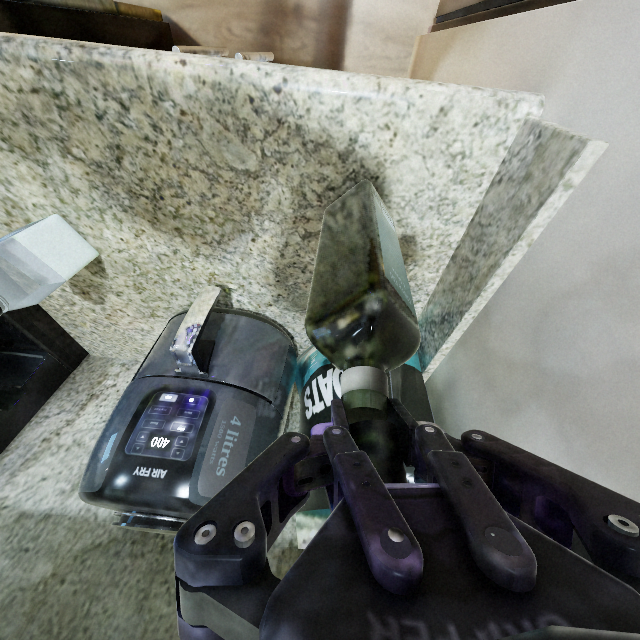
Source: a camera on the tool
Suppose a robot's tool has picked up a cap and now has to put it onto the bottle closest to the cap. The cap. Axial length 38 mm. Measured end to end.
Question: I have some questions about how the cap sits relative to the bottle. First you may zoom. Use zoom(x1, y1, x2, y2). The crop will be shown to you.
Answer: zoom(300, 370, 420, 490)
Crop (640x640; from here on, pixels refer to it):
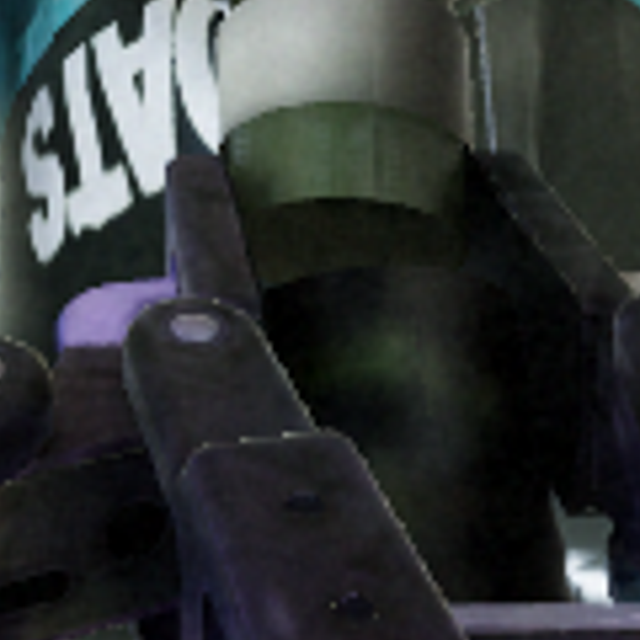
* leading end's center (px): (369, 322)
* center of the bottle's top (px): (346, 249)
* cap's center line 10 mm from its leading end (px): (384, 423)
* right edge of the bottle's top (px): (469, 252)
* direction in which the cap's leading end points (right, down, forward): [-0.01, -0.72, 0.69]
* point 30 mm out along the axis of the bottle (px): (355, 547)
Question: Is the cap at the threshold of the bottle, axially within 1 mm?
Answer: no
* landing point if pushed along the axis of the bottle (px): (365, 235)
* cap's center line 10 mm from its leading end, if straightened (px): (373, 423)
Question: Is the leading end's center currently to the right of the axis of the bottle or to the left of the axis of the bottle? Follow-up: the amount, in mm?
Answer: 2 mm right
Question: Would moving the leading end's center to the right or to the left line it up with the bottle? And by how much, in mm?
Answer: 2 mm left
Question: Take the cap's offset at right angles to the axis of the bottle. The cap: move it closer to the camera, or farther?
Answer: Farther
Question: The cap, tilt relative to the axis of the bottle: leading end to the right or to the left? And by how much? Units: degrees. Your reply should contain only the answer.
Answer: 6° left
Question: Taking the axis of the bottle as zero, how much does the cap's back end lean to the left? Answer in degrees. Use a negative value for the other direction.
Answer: -6
